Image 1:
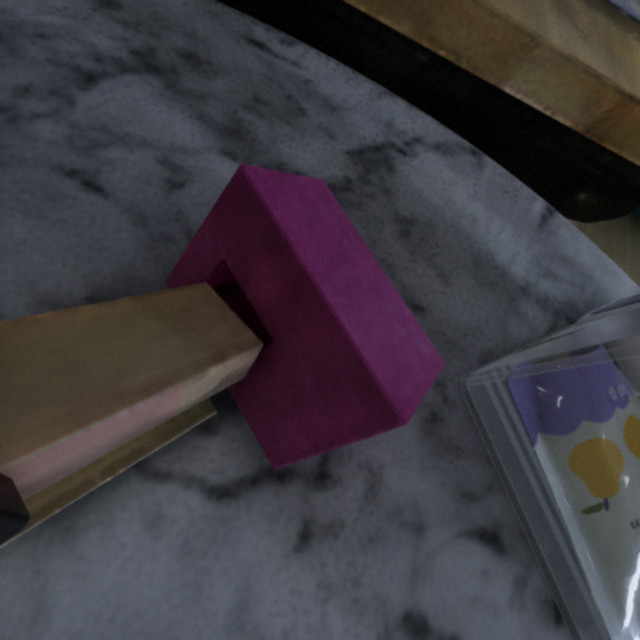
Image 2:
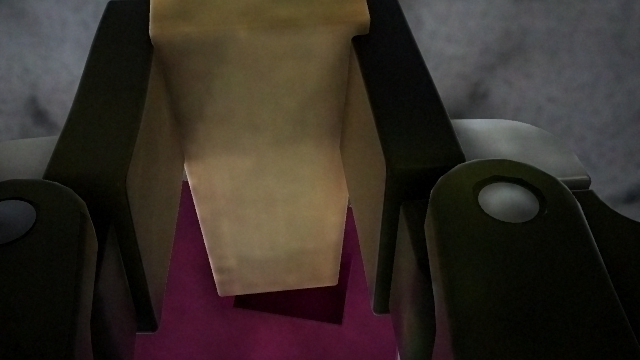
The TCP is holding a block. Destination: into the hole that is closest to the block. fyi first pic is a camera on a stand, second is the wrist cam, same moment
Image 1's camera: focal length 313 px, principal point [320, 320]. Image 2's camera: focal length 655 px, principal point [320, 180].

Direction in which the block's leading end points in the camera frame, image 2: [-0.03, 0.54, 0.84]
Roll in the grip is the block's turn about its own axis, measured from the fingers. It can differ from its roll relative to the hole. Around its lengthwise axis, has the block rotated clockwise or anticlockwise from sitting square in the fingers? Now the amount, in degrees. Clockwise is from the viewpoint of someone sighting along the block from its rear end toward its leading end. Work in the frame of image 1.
2° anticlockwise
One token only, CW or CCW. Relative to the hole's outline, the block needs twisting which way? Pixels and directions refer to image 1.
CW
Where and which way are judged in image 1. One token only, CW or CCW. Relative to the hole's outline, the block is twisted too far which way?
CCW
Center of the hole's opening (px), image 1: [233, 314]
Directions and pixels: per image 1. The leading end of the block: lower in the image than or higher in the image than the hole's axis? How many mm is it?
3.5 mm lower
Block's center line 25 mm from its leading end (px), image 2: [271, 198]
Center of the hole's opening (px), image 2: [287, 278]
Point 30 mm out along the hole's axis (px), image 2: [287, 207]
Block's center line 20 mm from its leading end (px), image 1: [155, 355]
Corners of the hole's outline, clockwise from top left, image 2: [235, 234], [353, 253], [343, 325], [217, 304]
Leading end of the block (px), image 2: [276, 259]
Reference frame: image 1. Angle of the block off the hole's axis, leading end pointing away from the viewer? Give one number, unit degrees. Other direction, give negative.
0
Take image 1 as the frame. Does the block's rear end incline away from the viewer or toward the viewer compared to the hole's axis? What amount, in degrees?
0°
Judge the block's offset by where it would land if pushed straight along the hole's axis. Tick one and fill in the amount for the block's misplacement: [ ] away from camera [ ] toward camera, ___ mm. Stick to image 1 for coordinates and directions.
Away from camera, 1.5 mm
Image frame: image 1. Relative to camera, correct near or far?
Near
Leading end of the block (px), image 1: [225, 330]
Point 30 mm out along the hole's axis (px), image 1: [117, 349]
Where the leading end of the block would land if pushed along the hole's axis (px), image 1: [233, 327]
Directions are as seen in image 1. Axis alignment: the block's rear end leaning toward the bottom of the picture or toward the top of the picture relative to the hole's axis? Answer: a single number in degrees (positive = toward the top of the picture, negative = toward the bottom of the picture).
-1
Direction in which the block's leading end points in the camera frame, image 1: [0.54, -0.26, 0.80]
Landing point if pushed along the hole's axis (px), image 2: [276, 265]
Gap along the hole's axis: 2.8 mm
